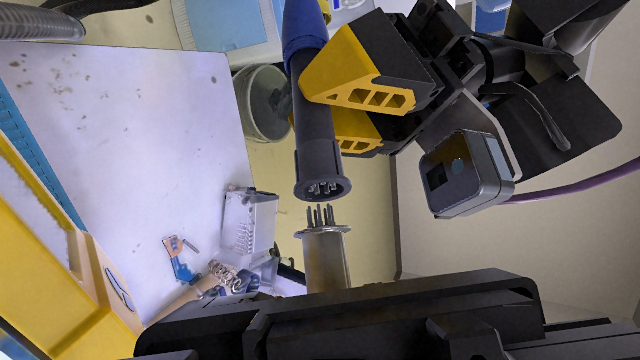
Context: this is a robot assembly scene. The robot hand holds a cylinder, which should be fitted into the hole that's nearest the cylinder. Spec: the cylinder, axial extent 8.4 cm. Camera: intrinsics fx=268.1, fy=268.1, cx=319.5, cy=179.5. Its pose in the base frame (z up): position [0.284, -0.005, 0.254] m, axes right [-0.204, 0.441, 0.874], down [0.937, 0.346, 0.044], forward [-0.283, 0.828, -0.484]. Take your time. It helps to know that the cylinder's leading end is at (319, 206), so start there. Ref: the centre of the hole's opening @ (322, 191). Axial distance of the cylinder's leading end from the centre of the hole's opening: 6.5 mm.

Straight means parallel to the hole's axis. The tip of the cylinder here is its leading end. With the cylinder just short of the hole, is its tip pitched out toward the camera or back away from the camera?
Out toward the camera

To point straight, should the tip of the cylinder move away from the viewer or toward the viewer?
away

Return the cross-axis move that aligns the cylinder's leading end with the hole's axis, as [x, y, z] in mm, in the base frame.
[-1.3, -2.2, 3.8]

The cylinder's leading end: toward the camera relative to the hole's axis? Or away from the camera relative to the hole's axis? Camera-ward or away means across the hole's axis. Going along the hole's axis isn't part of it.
away

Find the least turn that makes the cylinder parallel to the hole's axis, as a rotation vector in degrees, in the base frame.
[2, -1, -6]

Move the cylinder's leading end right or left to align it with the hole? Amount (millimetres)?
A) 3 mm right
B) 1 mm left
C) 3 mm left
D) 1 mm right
A

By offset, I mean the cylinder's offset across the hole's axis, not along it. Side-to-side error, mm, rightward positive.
-3 mm

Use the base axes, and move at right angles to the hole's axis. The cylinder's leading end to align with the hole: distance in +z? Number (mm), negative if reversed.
+4

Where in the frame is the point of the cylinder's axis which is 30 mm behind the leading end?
(326, 267)

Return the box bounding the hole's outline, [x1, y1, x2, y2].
[302, 182, 343, 199]

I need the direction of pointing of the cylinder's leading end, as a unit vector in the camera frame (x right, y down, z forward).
[-0.12, -0.94, 0.33]

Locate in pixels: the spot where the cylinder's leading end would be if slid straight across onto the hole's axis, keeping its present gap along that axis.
(324, 203)

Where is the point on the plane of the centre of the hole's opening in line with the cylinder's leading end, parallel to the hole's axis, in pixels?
(317, 194)
